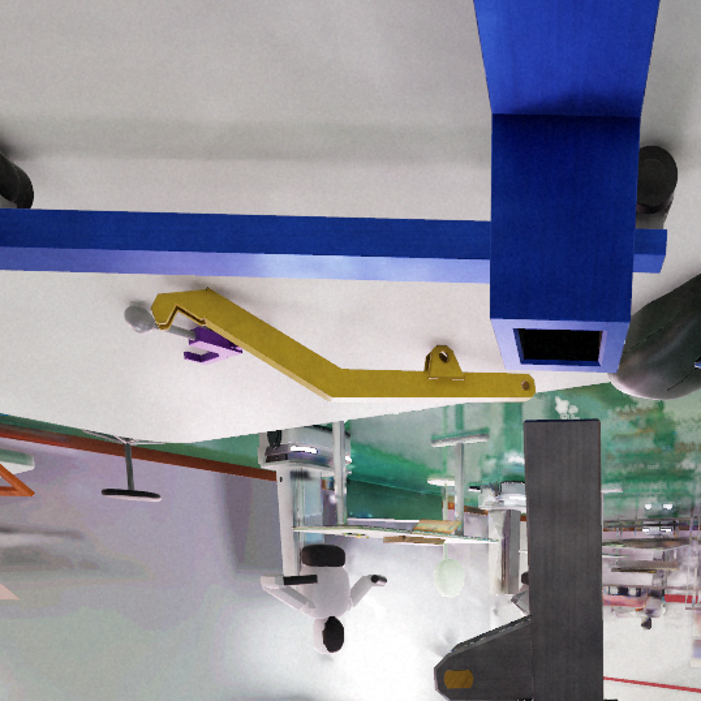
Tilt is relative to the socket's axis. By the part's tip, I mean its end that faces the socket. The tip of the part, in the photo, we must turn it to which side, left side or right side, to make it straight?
right

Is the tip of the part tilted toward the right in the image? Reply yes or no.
no

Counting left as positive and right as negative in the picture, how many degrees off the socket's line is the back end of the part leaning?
-3.3°

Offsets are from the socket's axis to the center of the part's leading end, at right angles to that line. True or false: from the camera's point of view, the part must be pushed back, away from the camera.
False
